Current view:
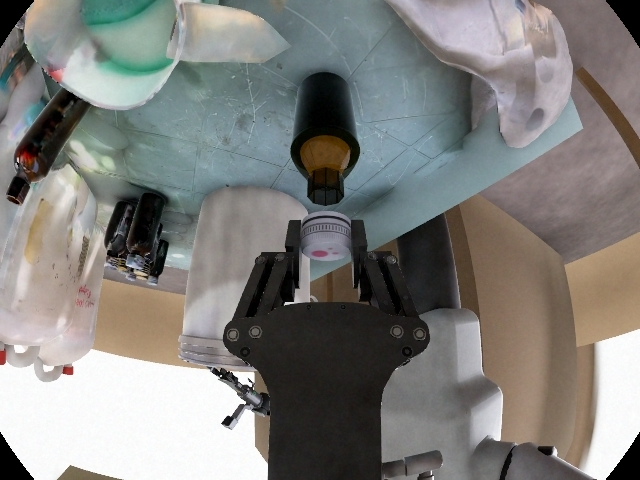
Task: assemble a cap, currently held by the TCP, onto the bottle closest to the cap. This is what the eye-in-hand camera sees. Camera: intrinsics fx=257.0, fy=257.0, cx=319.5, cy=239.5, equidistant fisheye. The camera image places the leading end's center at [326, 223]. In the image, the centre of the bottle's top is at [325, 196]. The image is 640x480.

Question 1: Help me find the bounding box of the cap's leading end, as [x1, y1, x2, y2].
[301, 210, 350, 234]
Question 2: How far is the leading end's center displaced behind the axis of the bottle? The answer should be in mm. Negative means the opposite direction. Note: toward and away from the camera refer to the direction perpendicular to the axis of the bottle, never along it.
-1.7
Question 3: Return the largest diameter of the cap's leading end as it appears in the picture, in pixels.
49
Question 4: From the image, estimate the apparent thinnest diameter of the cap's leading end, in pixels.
24
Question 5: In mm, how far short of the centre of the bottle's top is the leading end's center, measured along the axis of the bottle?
20.5 mm
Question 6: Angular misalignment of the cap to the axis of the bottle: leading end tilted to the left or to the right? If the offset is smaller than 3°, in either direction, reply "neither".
neither
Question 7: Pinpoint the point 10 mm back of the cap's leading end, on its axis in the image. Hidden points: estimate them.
[326, 238]
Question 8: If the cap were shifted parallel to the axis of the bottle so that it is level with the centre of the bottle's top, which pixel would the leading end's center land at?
[325, 195]
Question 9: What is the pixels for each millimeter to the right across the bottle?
1.6
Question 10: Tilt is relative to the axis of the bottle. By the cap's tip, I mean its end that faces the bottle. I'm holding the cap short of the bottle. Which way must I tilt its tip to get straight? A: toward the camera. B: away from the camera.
A
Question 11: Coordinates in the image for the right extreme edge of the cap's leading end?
[350, 223]
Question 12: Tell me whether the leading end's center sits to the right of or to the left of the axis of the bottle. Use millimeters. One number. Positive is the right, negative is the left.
0.2
